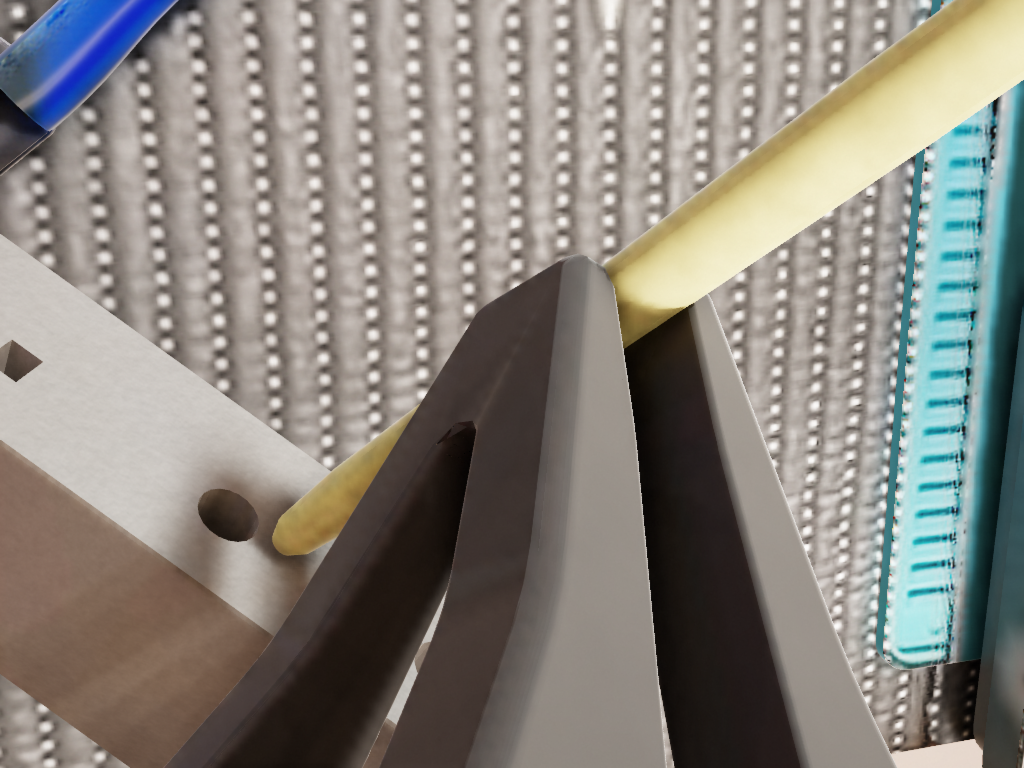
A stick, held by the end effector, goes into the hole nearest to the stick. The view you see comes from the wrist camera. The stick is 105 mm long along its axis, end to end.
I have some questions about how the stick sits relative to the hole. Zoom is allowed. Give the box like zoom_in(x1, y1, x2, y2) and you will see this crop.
zoom_in(150, 370, 410, 630)
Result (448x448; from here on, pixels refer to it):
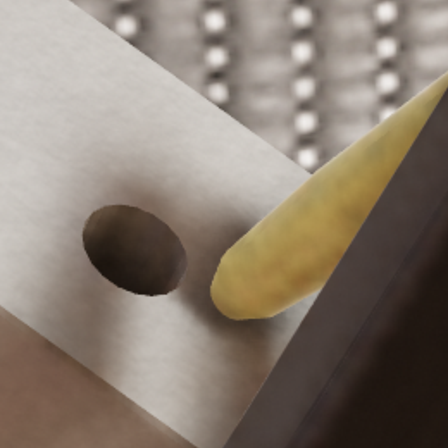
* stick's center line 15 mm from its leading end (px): (344, 216)
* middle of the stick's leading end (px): (230, 297)

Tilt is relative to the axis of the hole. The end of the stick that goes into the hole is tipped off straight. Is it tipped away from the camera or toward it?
away

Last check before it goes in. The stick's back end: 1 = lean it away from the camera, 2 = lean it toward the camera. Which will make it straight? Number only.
1
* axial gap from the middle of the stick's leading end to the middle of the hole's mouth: 2 mm

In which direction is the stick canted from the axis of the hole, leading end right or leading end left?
left

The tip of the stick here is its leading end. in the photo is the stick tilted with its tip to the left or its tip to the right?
left
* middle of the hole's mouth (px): (135, 249)
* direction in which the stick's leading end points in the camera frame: [-0.59, 0.42, 0.69]
